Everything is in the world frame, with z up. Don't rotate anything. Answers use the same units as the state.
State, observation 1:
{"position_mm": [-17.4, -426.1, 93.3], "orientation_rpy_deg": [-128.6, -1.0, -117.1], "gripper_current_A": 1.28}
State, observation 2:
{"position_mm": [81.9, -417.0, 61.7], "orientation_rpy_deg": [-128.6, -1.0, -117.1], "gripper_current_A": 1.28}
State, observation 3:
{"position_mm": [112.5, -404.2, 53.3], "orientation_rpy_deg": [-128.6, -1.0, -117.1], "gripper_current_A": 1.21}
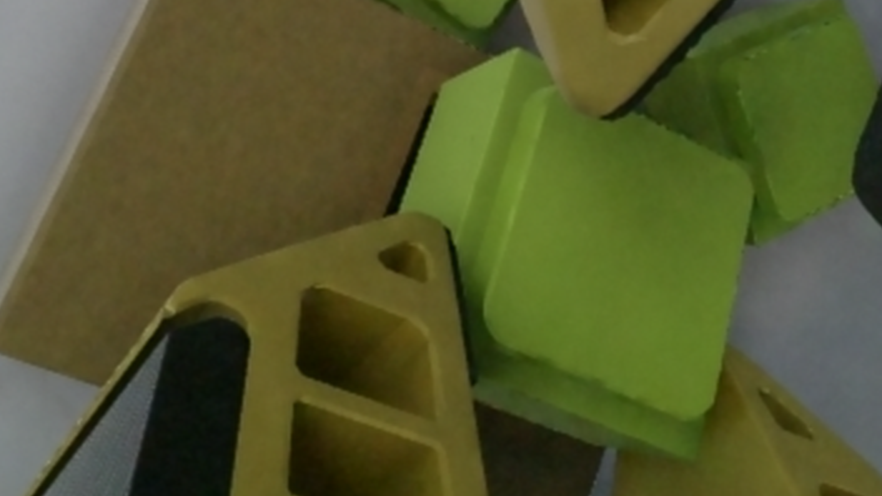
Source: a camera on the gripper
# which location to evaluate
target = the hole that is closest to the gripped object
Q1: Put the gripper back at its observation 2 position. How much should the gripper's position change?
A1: [-30.6, -12.8, 8.4]
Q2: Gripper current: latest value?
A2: 1.21 A
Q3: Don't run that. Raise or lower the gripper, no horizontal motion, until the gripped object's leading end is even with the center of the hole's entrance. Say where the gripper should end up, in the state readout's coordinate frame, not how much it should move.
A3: [112.5, -404.2, 44.5]
